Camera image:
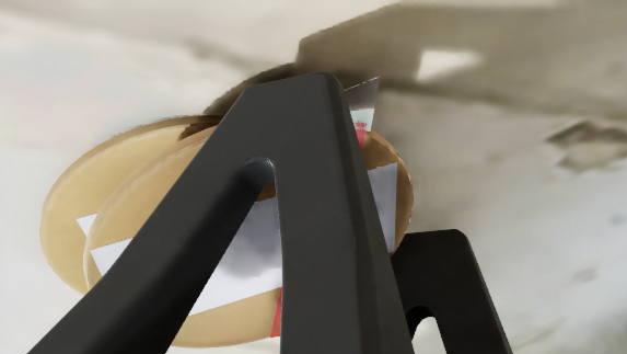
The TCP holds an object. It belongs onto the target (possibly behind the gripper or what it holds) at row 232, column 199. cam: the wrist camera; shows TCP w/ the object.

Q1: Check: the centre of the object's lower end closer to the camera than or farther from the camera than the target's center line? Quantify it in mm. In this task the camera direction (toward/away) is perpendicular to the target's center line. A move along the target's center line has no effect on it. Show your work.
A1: Leading end at [256, 240], target at [199, 232]
Gap along the axis ≈ 12.1 mm
Pushed straight on, it lands at [245, 186]
Its miss has a component of 37.2 px closer to the camera
Scale that way ≈ 3.48 px/mm
Offset = 37.2 / 3.48 = 10.7 mm
Answer: Closer, 10.7 mm
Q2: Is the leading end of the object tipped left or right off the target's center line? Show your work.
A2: Leading end at [256, 240]
10 mm back along its center line: [272, 286]
If it were straight, that would be at [266, 289]
The difference has a component of 6.8 px right
At about 6.26 px/mm, that's 6.8 / 6.26 = 1.1 mm
Its tail end leans asin(1.1 / 10) = 6° that way, so its leading end points left
Answer: Left
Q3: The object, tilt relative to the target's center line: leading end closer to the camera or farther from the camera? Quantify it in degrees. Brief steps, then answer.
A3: If it were straight, the object would be seen about 54° from end-on
It's seen about 52° from end-on
Its tail end leans 54 - 52 = 2° closer to the camera, so its leading end points farther from the camera
Answer: Farther, 2°
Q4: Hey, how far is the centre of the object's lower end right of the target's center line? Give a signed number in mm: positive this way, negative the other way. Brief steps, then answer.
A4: Leading end at [256, 240], target at [199, 232]
Gap along the axis ≈ 12.1 mm
Pushed straight on, it lands at [245, 186]
Its miss has a component of 52.7 px right
Scale that way ≈ 5.58 px/mm
Offset = 52.7 / 5.58 = 9.4 mm
Answer: 9.4
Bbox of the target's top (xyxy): [39, 124, 344, 315]
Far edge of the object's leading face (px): [269, 329]
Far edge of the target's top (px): [217, 311]
